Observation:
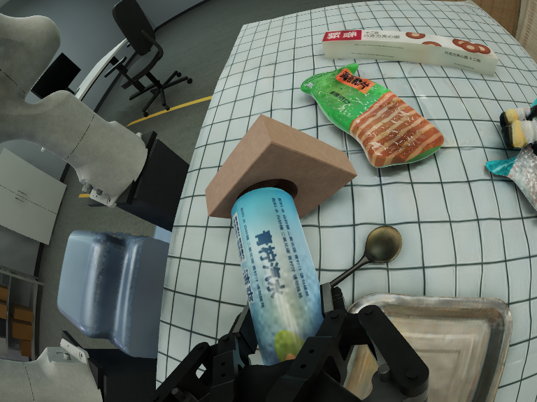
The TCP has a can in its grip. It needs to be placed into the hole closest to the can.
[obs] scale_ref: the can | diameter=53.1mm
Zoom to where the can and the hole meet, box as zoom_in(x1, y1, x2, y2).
zoom_in(130, 150, 380, 400)
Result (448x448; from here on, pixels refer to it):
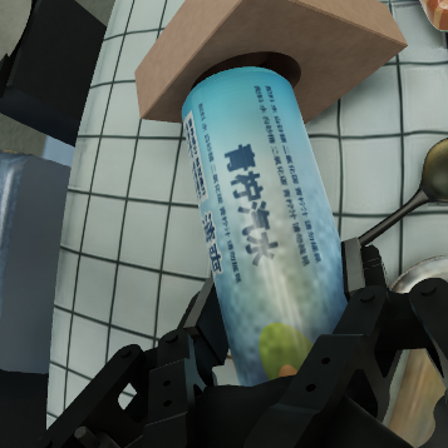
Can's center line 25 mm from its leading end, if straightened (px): (248, 142)
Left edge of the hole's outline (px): (191, 102)
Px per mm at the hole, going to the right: 2.1
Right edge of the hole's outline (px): (301, 71)
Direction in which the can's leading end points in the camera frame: [-0.23, -0.84, 0.49]
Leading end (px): (235, 95)
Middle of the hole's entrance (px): (246, 86)
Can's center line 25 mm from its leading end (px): (247, 142)
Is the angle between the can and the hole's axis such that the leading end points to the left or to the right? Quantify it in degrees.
1° right
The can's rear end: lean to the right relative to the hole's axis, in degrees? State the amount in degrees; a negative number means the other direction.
-1
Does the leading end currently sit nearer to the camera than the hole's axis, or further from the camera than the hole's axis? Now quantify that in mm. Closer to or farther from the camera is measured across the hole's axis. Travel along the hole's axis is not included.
0.1 mm further
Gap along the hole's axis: 2.7 mm
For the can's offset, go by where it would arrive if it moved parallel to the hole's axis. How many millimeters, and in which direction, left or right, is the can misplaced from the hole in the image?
6.1 mm, left
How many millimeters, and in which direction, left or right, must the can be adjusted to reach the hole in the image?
6.1 mm, right
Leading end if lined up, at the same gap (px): (247, 91)
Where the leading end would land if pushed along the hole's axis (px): (234, 90)
